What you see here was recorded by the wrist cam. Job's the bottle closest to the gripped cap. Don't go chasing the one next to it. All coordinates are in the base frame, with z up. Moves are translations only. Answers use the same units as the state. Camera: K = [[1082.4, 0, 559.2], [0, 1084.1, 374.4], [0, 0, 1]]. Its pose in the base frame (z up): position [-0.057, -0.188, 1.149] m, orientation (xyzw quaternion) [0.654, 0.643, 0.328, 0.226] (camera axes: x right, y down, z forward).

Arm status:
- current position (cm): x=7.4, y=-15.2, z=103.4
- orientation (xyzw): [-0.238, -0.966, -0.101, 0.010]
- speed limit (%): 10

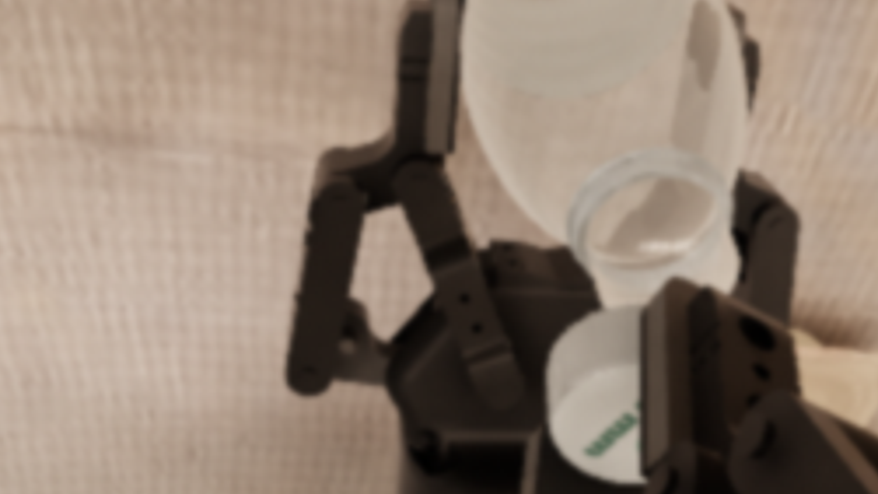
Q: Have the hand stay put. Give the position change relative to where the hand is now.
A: x=0.0, y=0.0, z=0.0
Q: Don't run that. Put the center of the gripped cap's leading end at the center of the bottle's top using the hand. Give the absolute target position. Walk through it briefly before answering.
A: Now at x=7.4, y=-15.2, z=103.4
Move by x=-0.3, y=0.9, z=-1.9
x: 7.4 - 0.3 = 7.1
y: -15.2 + 0.9 = -14.3
z: 103.4 - 1.9 = 101.5
Final answer: x=7.1, y=-14.3, z=101.5
